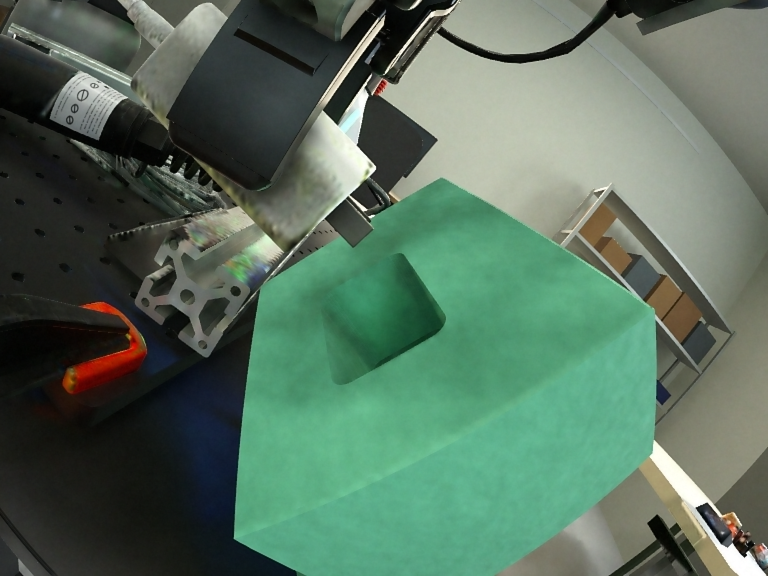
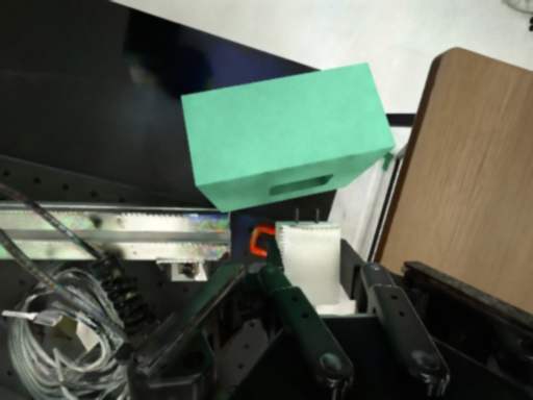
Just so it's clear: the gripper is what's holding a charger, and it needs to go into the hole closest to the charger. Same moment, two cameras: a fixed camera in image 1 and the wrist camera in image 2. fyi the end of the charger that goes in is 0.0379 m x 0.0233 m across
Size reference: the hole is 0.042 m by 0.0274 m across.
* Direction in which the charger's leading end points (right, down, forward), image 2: [0.01, -1.00, 0.00]
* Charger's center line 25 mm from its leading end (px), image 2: (306, 248)
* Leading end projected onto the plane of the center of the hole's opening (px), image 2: (300, 183)
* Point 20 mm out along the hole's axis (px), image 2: (307, 214)
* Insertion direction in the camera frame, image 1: [0.47, 0.74, 0.48]
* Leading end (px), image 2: (306, 208)

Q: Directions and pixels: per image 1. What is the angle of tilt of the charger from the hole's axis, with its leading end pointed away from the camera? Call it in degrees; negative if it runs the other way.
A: -13

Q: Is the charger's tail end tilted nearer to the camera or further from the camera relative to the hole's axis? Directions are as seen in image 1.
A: Further
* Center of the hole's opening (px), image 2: (300, 185)
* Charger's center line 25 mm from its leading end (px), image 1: (285, 152)

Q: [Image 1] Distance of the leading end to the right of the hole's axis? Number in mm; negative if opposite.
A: 7.6

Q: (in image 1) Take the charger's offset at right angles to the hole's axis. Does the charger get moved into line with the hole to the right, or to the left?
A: left
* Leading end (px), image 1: (363, 233)

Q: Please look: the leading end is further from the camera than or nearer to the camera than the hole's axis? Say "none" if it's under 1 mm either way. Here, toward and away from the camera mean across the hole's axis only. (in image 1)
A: none
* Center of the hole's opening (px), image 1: (372, 308)
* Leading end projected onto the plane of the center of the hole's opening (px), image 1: (398, 291)

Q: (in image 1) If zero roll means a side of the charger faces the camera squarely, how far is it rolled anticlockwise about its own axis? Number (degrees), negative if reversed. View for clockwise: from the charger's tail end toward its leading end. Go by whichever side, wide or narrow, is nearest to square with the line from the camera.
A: -6
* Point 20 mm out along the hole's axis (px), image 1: (328, 242)

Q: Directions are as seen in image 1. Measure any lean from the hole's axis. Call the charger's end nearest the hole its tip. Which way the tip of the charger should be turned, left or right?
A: It should be turned to the left.

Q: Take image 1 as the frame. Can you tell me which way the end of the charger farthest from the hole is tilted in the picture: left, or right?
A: Left

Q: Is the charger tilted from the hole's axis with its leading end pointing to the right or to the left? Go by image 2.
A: Right

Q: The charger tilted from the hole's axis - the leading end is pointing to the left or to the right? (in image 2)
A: Right
